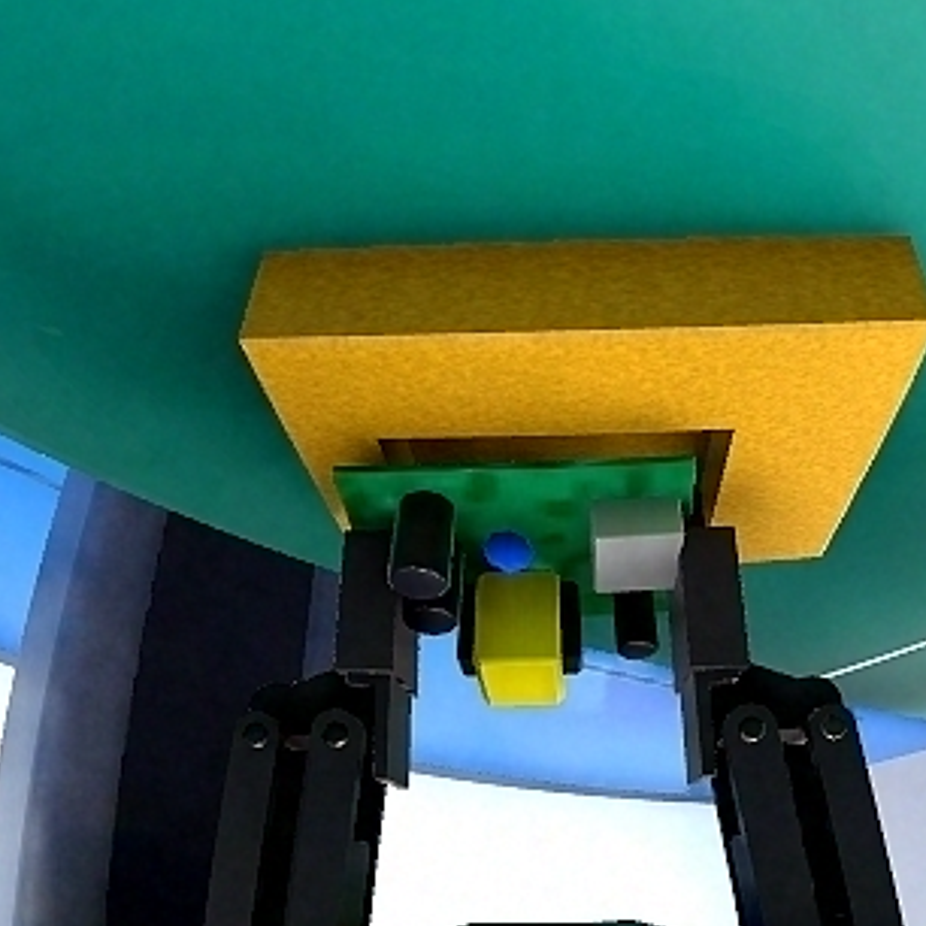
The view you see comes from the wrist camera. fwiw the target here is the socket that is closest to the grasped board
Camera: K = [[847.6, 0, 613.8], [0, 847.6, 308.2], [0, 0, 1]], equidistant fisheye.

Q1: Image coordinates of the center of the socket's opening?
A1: (559, 498)

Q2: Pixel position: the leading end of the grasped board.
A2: (521, 545)

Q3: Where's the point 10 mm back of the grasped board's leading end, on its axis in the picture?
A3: (521, 602)

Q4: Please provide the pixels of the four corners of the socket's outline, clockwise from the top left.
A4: (376, 437), (734, 428), (706, 541), (423, 548)

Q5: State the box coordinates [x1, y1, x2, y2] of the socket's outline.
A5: [376, 428, 734, 548]

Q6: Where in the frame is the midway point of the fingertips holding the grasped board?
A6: (542, 564)

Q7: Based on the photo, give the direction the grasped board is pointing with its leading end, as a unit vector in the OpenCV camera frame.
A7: [-0.06, -0.60, 0.80]

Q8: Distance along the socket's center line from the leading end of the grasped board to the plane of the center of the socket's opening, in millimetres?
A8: 8.7 mm

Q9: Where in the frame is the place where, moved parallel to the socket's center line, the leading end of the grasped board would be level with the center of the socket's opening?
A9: (522, 492)

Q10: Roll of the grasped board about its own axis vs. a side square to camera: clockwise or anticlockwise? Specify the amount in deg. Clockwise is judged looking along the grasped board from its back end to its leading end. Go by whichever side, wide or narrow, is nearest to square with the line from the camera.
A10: 5° anticlockwise

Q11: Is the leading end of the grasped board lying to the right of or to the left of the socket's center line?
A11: Left

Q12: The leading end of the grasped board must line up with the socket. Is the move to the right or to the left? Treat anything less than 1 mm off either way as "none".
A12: Right

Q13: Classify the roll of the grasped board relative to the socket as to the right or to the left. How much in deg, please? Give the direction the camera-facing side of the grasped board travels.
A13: 0°

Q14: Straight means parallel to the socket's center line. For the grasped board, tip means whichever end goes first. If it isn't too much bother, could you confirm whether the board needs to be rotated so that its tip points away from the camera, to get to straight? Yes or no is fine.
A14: No

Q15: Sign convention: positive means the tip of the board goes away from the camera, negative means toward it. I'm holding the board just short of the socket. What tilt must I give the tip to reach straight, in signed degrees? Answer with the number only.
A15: -13

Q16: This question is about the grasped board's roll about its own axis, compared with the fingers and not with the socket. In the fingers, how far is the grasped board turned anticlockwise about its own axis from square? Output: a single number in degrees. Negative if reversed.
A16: 2

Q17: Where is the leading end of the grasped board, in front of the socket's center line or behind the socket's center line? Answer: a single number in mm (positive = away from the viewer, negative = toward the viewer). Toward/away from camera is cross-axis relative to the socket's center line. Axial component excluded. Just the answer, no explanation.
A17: -1.7

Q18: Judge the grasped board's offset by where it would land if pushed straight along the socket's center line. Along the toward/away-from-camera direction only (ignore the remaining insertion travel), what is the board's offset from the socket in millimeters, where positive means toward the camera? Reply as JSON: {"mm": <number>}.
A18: {"mm": 1.7}

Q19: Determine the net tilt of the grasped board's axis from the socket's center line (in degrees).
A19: 13
